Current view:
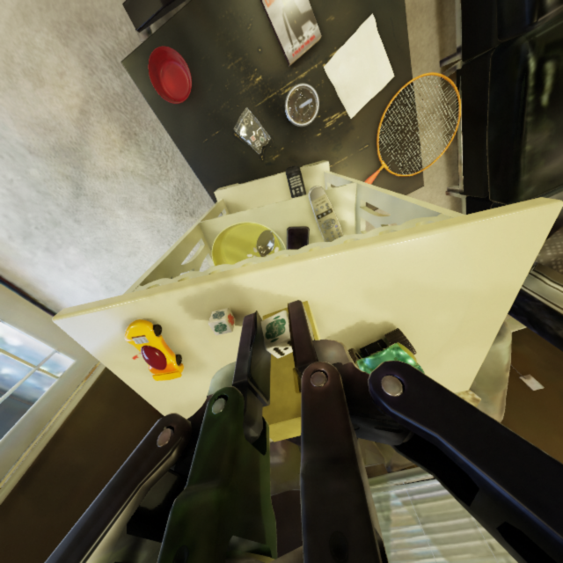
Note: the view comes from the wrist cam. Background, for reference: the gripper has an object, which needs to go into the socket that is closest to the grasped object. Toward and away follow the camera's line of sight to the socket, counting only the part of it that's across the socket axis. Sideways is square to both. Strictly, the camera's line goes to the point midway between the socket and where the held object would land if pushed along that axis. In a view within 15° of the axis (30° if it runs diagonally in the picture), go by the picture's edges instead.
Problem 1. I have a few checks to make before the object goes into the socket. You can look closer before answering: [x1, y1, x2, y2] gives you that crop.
[230, 290, 370, 430]
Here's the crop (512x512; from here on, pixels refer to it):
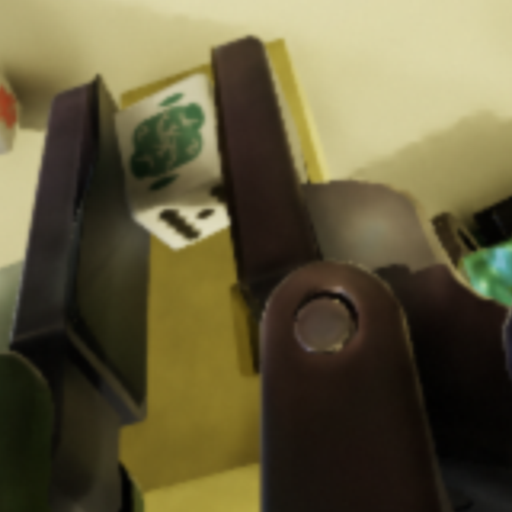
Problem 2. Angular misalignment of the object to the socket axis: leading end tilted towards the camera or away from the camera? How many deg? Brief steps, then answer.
If it were straight, the object would be seen about 44° from end-on
It's seen about 27° from end-on
Its rear end leans 44 - 27 = 17° towards the camera, so its leading end points away from the camera
=> 17° away
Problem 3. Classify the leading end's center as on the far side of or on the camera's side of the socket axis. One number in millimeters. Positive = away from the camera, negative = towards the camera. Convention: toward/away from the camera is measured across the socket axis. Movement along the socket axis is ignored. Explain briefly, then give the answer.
Leading end at x=206, y=180, socket at x=280, y=316
Gap along the axis ≈ 31.8 mm
Pushed straight in, it lands at x=271, y=296
Its miss has a component of 21.1 px away from the camera
Scale that way ≈ 5.37 px/mm
Offset = 21.1 / 5.37 = 3.9 mm
=> +3.9
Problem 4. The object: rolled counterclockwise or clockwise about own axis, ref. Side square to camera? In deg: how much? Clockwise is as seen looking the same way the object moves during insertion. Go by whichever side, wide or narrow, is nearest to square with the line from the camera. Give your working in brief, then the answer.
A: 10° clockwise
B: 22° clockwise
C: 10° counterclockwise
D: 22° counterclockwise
Across its leading end, its midline runs from x=159, y=203 to x=254, y=158
Square to the camera, that would run from x=168, y=219 to x=244, y=142
So it's rolled about 22° clockwise
=> B
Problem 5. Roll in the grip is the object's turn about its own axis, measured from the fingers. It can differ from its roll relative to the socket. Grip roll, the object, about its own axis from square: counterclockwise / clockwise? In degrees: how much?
9° counterclockwise
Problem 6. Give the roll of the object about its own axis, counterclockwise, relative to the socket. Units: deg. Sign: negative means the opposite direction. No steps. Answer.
+7
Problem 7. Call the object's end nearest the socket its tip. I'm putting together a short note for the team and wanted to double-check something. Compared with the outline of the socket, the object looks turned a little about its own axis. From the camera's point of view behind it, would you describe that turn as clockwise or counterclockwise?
Counterclockwise
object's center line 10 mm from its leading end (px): x=184, y=156
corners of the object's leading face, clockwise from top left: x=145, y=156, x=236, y=113, x=274, y=207, x=174, y=254
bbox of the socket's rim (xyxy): [228, 258, 340, 379]
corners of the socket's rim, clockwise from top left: x=228, y=284, x=317, y=258, x=340, y=351, x=240, y=379
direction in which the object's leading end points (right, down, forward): [0.33, 0.56, 0.76]
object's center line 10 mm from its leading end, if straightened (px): x=182, y=136
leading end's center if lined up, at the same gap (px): x=215, y=199
